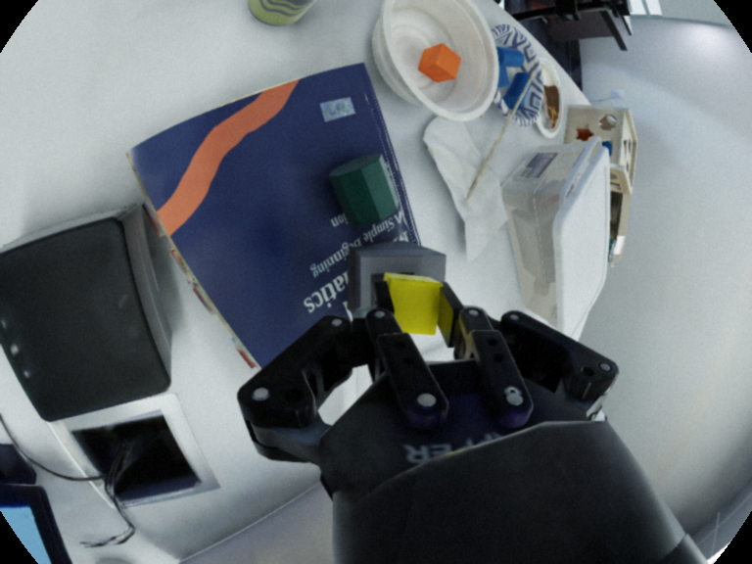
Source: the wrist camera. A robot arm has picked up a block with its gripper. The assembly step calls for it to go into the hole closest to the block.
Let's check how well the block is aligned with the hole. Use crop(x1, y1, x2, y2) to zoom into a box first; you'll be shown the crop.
crop(360, 240, 460, 340)
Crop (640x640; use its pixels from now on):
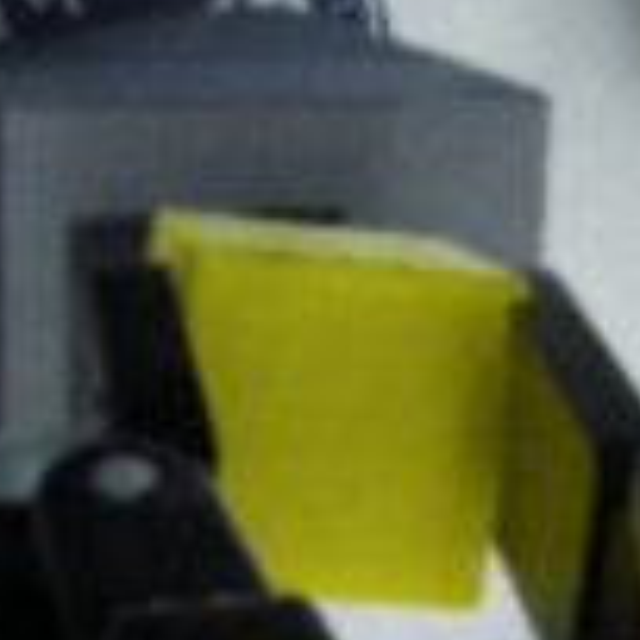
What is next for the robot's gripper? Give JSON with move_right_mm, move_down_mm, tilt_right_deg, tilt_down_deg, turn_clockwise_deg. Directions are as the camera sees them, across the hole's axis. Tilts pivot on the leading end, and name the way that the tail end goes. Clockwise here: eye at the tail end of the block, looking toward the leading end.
{"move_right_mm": -3.6, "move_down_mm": 3.2, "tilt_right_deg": 5, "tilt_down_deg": 6, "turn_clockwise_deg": -7}
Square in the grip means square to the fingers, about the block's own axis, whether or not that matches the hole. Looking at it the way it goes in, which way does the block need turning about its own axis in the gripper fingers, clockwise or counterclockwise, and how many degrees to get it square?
7° counterclockwise
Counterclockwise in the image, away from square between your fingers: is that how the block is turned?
No
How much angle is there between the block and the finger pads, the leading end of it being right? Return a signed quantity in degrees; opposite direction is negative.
-1
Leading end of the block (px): [283, 370]
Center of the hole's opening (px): [206, 351]
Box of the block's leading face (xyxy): [118, 206, 446, 526]
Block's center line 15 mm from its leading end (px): [311, 400]
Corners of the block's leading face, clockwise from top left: [153, 206], [446, 238], [406, 526], [118, 502]
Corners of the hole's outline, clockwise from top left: [66, 217], [347, 208], [337, 476], [66, 492]
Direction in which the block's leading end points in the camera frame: [-0.08, -0.13, 0.99]
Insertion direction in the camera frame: [-0.17, -0.23, 0.96]
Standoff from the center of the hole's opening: 0.0190 m
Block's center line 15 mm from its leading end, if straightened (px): [324, 416]
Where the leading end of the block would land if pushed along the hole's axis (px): [238, 321]
